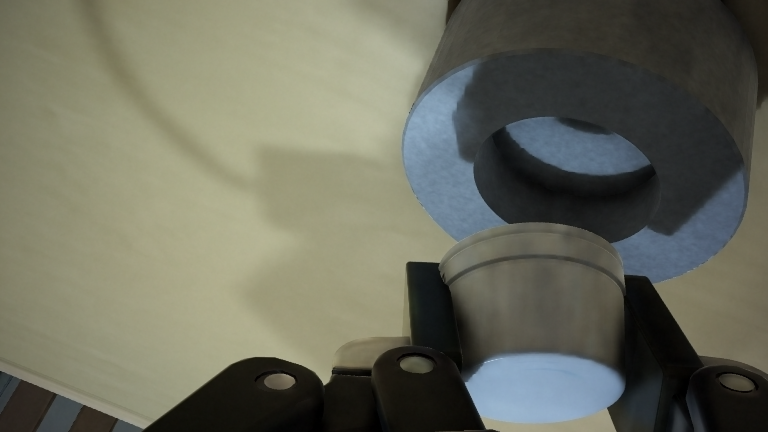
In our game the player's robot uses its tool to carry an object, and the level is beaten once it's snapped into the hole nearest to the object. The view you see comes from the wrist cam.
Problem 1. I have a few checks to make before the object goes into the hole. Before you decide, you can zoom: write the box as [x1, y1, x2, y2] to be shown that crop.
[340, 0, 760, 420]
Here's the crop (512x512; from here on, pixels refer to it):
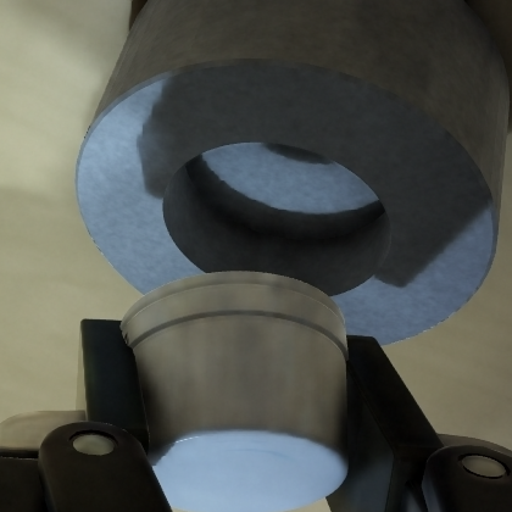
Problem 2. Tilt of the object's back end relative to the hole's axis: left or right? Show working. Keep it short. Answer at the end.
Leading end at (230, 330)
20 mm back along its center line: (237, 456)
If it were straight, that would be at (199, 444)
The difference has a component of 39.1 px right
At about 7.41 px/mm, that's 39.1 / 7.41 = 5.3 mm
Its back end leans asin(5.3 / 20) = 15° that way, so its leading end points left
Answer: Right
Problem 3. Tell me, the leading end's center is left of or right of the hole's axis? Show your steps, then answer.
Leading end at (230, 330), hole at (273, 226)
Gap along the axis ≈ 21.4 mm
Pushed straight in, it lands at (258, 226)
Its miss has a component of 14.5 px left
Scale that way ≈ 6.39 px/mm
Offset = 14.5 / 6.39 = 2.3 mm
Answer: Left
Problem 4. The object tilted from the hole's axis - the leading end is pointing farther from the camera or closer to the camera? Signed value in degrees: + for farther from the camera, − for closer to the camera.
-5
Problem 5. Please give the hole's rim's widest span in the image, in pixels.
232
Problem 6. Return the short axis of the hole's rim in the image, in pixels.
152
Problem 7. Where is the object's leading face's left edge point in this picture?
(119, 327)
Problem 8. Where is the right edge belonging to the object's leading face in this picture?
(342, 334)
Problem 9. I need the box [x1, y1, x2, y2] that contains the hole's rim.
[163, 142, 391, 300]
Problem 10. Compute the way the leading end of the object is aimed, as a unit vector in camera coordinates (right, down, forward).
[0.04, -0.83, 0.56]
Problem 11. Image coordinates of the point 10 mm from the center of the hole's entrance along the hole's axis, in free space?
(261, 274)
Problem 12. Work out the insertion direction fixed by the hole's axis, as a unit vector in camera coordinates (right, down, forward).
[0.30, -0.74, 0.60]
